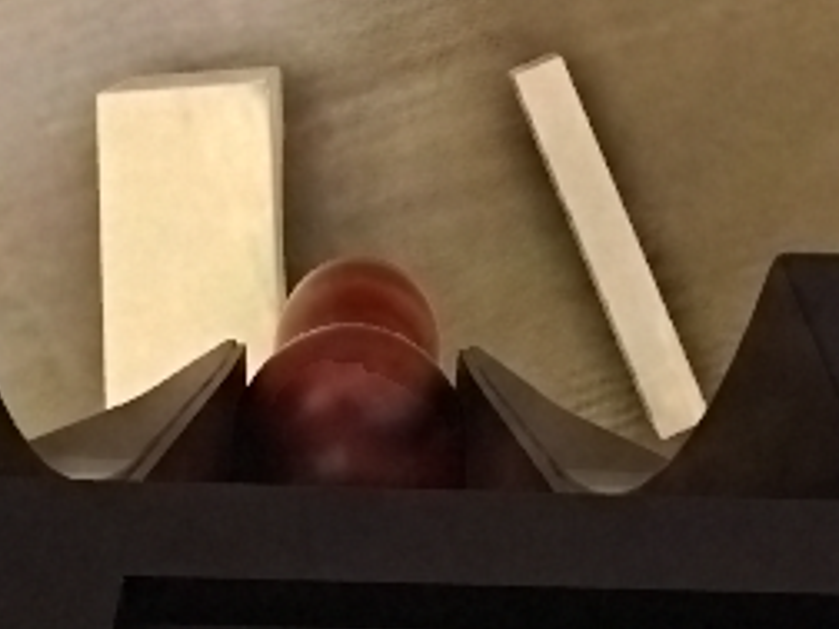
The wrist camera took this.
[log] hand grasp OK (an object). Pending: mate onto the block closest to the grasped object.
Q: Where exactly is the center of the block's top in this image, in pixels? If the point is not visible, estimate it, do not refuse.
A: (189,278)
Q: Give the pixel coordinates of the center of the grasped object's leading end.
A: (358,337)
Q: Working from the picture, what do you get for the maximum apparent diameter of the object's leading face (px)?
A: 169
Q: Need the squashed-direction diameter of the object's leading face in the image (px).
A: 159
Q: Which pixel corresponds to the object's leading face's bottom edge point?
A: (358,422)
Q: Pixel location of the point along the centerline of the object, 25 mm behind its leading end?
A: (354,391)
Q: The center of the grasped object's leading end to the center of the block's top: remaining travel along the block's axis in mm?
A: 15.6 mm
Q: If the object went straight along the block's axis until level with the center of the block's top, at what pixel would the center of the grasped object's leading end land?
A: (359,308)
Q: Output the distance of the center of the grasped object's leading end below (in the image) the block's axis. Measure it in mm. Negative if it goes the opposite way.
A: +4.9
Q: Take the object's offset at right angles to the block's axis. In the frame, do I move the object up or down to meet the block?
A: up
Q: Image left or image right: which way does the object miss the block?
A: Image right
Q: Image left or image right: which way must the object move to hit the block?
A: Image left
